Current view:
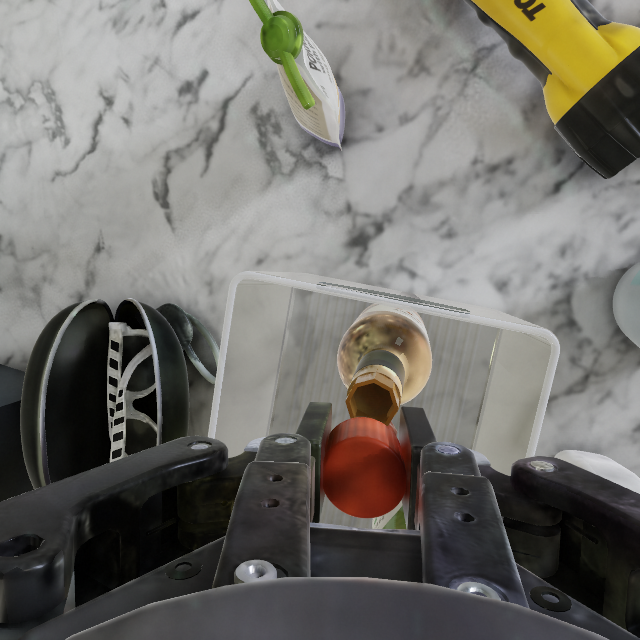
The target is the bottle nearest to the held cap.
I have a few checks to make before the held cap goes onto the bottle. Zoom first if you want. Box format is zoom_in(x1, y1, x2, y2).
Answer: zoom_in(270, 370, 450, 550)
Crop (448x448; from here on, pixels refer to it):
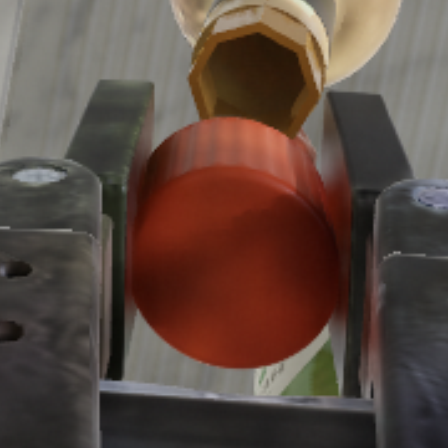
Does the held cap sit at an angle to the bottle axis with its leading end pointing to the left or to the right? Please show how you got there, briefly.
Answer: Leading end at (231, 207)
20 mm back along its center line: (234, 283)
If it were straight, that would be at (214, 276)
The difference has a component of 20.9 px to the right
At about 9.69 px/mm, that's 20.9 / 9.69 = 2.2 mm
Its tail end leans asin(2.2 / 20) = 6° that way, so its leading end points to the left
Final answer: left
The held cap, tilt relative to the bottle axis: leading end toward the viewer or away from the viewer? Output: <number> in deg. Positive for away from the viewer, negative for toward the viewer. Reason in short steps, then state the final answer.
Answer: Leading end at (231, 207)
20 mm back along its center line: (234, 283)
If it were straight, that would be at (214, 276)
The difference has a component of 1.3 px away from the viewer
At about 9.07 px/mm, that's 1.3 / 9.07 = 0.1 mm
Its tail end leans asin(0.1 / 20) = 0° that way
Final answer: 0
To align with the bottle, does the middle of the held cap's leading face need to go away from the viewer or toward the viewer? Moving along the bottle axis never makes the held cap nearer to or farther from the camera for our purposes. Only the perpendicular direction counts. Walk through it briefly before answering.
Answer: Leading end at (231, 207), bottle at (252, 86)
Gap along the axis ≈ 32.2 mm
Pushed straight on, it lands at (252, 128)
Its miss has a component of 39.8 px away from the viewer
Scale that way ≈ 6.75 px/mm
Offset = 39.8 / 6.75 = 5.9 mm
Final answer: toward
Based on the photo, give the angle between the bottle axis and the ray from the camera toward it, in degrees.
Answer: 16
